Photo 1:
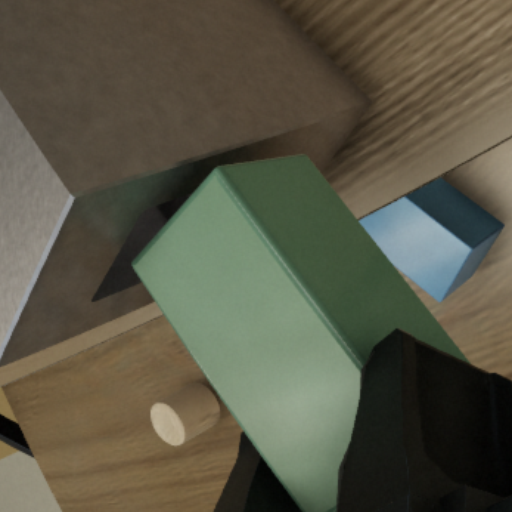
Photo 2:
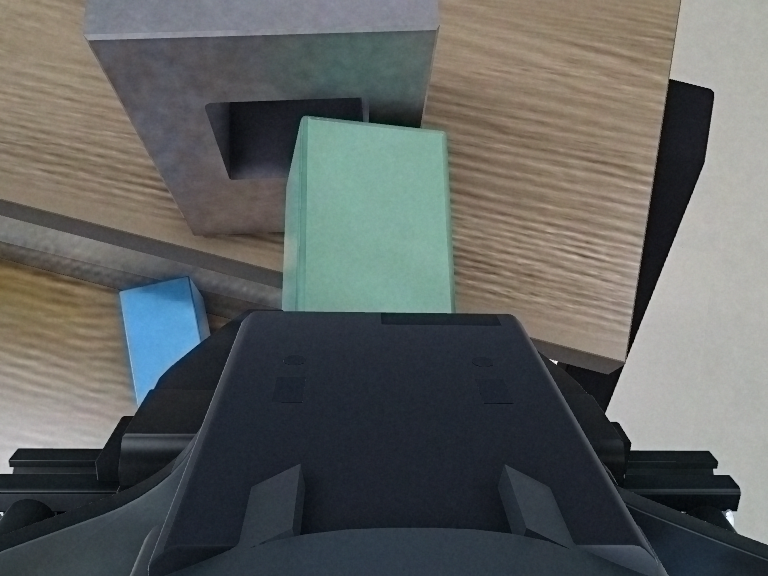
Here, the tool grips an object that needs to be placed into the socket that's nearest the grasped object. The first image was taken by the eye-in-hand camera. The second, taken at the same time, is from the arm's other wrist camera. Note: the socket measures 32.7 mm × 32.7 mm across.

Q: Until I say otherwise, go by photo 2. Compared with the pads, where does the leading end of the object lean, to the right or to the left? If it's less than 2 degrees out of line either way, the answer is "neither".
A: neither

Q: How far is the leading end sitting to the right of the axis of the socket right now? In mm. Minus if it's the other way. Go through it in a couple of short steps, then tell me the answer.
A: Leading end at (361, 158), socket at (293, 142)
Gap along the axis ≈ 4.0 mm
Pushed straight in, it lands at (360, 142)
Its miss has a component of 67.5 px to the right
Scale that way ≈ 4.57 px/mm
Offset = 67.5 / 4.57 = 14.8 mm
So: 14.8

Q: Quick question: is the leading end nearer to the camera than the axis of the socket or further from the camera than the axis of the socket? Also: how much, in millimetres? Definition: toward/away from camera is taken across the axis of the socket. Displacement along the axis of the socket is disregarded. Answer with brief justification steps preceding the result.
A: Photo 2: leading end at (361, 158), socket at (293, 142)
Photo 1: leading end at (218, 206), socket at (174, 237)
Let g be the gap along the axis, d the offset away from photo 2's camera, and s the offset to the right in photo 2
s ≈ 14.8 mm
In photo 2 it looks 3.5 mm out along the axis: 0.87 g + 0.5 d - 0.03 s = 3.5
In photo 1 it looks 10.6 mm across the axis (right is positive): 0.74 d + 0.67 s = 10.6
Solving: g = 4.0 mm, d = 0.9 mm
So: 0.9 mm further

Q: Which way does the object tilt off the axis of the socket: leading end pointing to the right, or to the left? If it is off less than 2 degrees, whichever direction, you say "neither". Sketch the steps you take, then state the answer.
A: Leading end at (361, 158)
30 mm back along its center line: (362, 286)
If it were straight, that would be at (370, 287)
The difference has a component of 7.5 px to the left
At about 4.87 px/mm, that's 7.5 / 4.87 = 1.5 mm
Its rear end leans asin(1.5 / 30) = 3° that way, so its leading end points to the right
So: Right

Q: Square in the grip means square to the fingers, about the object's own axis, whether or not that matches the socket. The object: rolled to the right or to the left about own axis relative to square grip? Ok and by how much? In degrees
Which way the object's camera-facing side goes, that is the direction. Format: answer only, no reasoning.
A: 10 degrees right

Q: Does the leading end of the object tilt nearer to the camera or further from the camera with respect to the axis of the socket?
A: Further

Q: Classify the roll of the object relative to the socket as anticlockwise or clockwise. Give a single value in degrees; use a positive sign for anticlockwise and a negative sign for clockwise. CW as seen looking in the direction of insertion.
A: -11
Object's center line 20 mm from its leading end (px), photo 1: (276, 288)
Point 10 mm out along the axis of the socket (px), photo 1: (202, 274)
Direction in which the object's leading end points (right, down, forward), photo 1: [-0.56, -0.71, 0.42]
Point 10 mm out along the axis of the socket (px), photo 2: (294, 183)
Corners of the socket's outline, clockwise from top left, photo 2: (202, 103), (369, 97), (366, 174), (229, 179)
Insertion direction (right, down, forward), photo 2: [-0.07, -0.95, 0.31]
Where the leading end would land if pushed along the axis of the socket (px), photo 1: (206, 192)
